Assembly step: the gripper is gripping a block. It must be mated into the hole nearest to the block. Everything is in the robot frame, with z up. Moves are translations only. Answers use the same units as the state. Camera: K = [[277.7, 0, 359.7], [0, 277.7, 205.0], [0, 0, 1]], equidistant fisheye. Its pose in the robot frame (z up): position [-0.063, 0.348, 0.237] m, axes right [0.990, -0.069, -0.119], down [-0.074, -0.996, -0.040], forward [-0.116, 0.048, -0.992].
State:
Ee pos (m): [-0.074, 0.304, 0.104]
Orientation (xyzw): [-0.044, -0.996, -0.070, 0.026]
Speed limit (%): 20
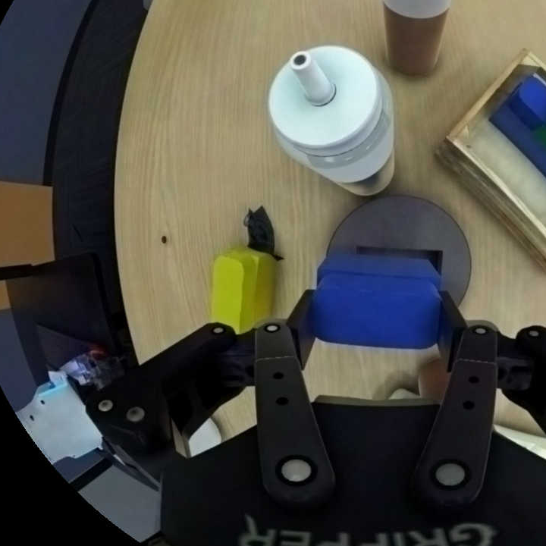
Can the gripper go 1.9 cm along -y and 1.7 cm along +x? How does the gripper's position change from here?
[0.017, -0.019, 0.000]
